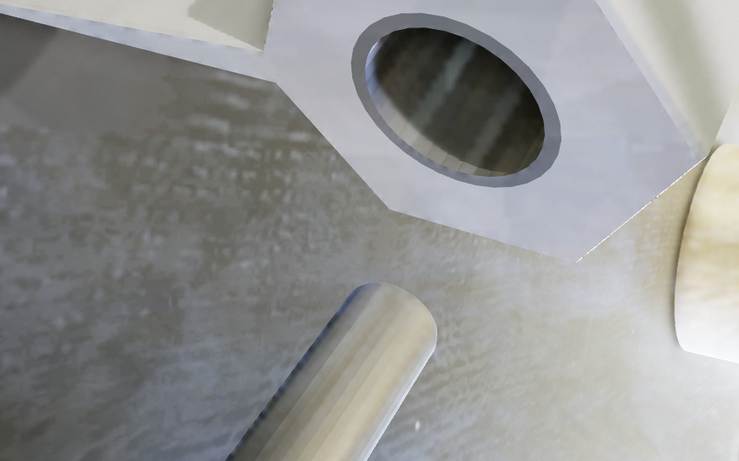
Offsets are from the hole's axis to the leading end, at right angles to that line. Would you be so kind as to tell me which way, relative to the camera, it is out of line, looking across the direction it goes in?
Away from the camera

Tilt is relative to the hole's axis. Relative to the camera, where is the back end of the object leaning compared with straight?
Toward the camera

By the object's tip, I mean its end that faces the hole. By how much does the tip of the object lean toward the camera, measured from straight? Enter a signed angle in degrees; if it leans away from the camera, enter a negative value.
-13°

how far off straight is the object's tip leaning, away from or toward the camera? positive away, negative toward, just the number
+13°
